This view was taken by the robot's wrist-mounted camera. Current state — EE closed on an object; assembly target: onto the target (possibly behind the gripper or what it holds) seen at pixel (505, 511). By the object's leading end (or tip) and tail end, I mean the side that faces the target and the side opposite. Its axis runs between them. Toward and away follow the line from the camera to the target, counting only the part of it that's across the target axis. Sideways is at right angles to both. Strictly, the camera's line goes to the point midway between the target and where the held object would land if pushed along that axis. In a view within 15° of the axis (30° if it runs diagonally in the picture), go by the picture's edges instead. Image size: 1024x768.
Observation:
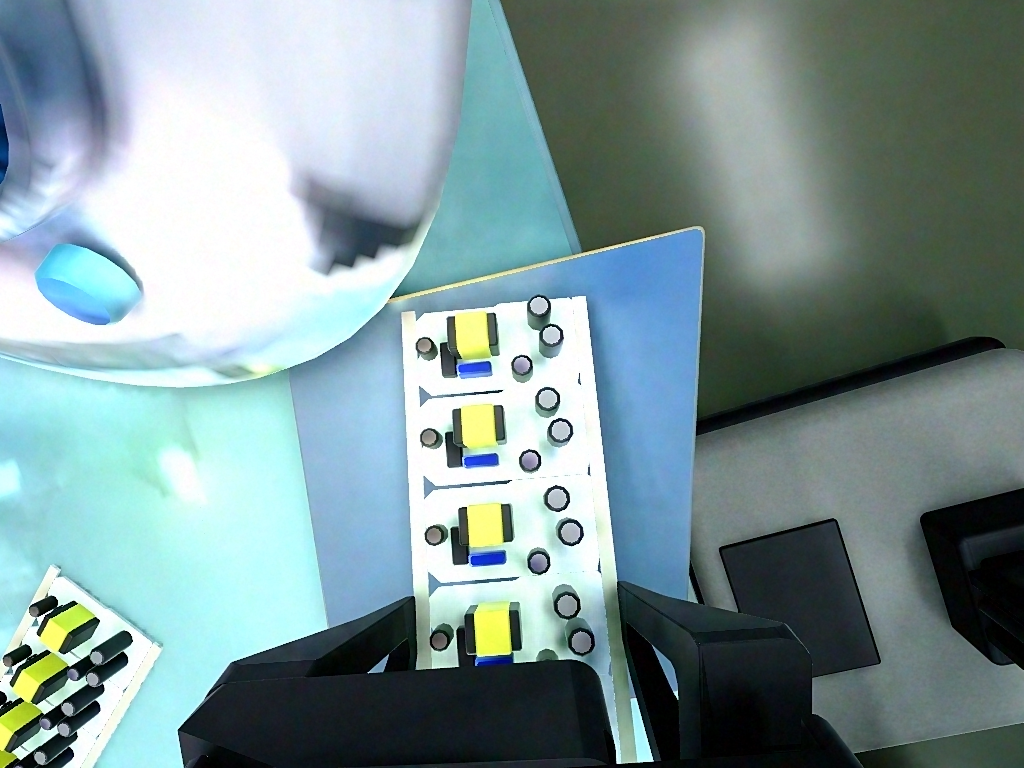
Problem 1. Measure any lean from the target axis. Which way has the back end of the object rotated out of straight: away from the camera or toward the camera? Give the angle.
Toward the camera, 19.1°

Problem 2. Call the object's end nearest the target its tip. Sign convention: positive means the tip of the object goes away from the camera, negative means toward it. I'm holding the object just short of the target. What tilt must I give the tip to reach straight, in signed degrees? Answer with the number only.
-19.1

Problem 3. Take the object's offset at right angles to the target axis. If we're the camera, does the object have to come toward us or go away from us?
toward us

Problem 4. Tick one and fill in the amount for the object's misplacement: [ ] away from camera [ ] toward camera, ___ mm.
Away from camera, 6.9 mm

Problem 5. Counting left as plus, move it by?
12.8 mm

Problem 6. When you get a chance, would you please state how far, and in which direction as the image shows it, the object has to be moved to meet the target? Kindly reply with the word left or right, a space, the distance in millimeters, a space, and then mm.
left 12.8 mm
